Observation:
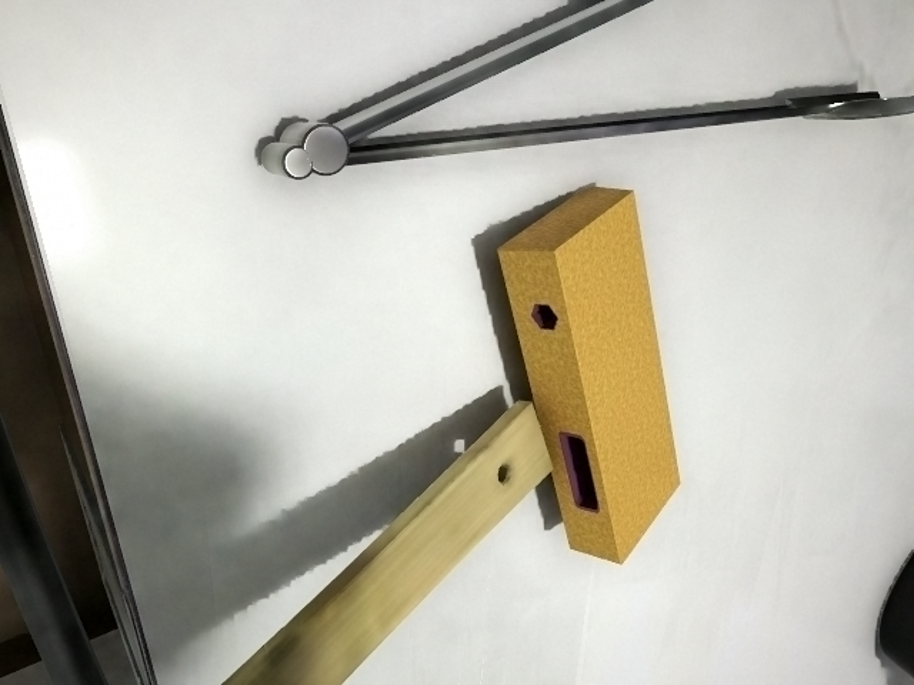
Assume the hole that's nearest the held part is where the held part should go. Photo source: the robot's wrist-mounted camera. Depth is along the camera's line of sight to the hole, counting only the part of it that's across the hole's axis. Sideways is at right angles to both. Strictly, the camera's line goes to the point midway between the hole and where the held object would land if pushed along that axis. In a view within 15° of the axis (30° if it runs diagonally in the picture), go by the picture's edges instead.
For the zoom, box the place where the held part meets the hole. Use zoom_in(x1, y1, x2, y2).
zoom_in(240, 240, 640, 640)
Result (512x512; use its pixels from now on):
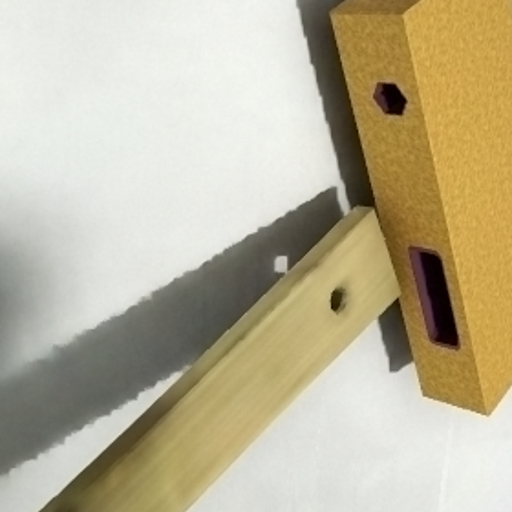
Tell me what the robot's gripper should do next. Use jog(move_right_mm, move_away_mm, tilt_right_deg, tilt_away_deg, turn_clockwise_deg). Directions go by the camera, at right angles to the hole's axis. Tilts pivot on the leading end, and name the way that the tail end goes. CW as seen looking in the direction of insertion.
jog(17.1, 2.3, 0, -1, 3)
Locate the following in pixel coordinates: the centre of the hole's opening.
(434,299)
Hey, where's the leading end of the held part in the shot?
(380,249)
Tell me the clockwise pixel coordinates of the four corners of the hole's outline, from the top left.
(409,249), (440,255), (460,347), (430,339)
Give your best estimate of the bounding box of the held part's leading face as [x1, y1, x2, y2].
[356, 202, 404, 294]
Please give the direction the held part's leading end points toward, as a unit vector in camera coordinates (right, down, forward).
[0.62, -0.48, 0.62]
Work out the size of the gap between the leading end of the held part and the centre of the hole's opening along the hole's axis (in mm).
2.1
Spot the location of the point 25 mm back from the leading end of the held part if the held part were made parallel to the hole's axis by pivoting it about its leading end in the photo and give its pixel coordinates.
(319,311)
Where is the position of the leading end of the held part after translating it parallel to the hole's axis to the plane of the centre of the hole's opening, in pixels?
(385,244)
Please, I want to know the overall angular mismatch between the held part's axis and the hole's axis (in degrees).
1
